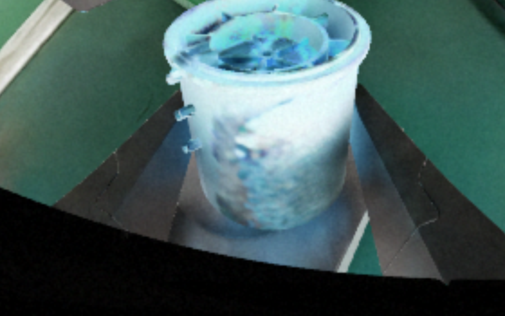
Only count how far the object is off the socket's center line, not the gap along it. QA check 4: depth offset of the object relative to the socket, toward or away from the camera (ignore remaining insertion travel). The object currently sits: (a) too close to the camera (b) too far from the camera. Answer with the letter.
a
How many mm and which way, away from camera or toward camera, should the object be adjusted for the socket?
4.8 mm away from the camera.
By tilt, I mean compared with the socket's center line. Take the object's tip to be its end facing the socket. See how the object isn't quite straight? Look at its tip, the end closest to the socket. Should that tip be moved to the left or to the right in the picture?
Left
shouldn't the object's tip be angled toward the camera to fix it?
no
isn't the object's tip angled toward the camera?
yes
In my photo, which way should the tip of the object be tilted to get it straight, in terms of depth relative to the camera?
Away from the camera
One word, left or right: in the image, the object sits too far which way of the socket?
right
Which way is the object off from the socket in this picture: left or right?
right
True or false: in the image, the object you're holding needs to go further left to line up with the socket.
True
